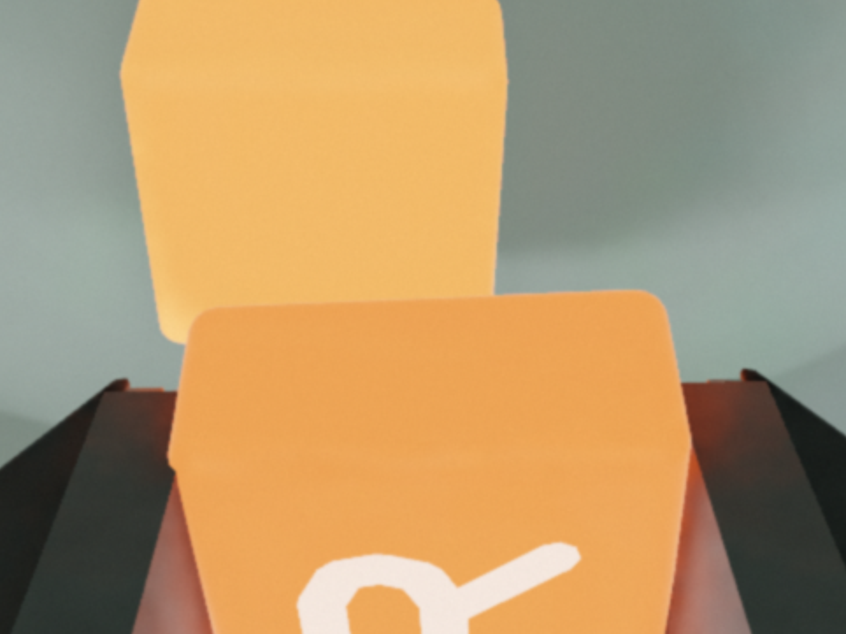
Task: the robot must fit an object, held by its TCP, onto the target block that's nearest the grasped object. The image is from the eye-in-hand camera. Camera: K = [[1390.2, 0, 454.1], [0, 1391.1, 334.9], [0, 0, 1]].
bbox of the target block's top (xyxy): [115, 69, 507, 353]
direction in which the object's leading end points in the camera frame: [-0.02, -0.70, 0.72]
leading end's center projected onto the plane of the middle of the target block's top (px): (432, 218)

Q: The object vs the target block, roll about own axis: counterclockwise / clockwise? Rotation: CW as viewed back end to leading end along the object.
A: counterclockwise

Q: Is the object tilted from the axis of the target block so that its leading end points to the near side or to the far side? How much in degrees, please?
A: 1° to the near side

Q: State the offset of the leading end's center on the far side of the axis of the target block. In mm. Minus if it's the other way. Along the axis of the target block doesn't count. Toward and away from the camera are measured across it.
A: -1.1
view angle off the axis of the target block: 39°
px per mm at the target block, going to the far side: 9.1
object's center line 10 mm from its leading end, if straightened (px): (437, 553)
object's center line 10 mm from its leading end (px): (438, 555)

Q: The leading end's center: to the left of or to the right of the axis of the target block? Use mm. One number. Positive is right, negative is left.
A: 9.7
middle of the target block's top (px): (319, 224)
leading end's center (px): (436, 443)
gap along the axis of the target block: 25.9 mm
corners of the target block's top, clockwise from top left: (115, 69), (507, 74), (489, 353), (161, 351)
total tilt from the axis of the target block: 1°
